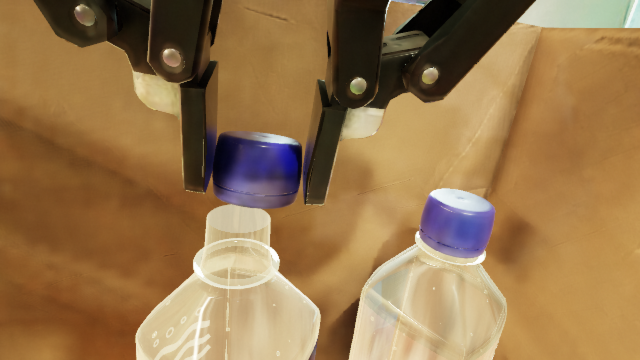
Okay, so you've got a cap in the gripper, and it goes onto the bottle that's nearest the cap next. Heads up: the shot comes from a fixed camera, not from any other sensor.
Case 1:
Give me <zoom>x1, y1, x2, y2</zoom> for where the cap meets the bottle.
<zoom>180, 100, 340, 260</zoom>
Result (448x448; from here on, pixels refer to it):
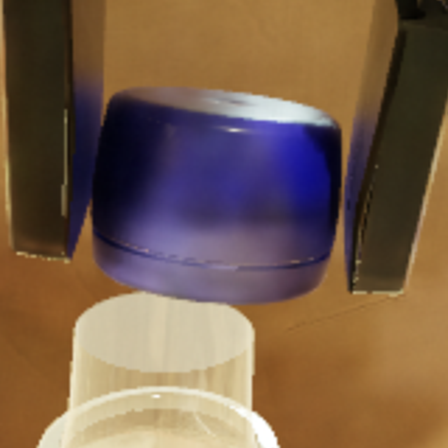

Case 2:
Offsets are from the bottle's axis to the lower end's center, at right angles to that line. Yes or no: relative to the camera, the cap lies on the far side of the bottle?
Yes

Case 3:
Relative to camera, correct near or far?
Near

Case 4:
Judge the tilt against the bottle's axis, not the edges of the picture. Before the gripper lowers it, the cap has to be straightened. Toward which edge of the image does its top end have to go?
Left

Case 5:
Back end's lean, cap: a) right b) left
a

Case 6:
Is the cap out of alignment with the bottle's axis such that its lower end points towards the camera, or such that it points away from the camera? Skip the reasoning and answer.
Towards

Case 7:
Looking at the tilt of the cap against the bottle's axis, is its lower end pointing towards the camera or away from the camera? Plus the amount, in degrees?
Towards, 7°

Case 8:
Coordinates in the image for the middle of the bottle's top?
[165, 328]

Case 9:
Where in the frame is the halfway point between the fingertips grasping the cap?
[212, 238]

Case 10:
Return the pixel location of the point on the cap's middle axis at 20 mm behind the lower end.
[227, 116]

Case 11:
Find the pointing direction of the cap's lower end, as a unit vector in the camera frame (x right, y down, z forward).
[-0.14, 0.97, 0.21]

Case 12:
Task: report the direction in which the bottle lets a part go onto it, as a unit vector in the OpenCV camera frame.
[-0.12, 0.93, 0.34]

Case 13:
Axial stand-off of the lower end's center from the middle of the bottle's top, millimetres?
8 mm

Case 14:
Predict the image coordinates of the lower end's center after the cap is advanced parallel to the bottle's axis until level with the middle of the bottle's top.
[207, 325]

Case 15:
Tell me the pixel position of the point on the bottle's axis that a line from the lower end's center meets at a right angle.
[167, 271]
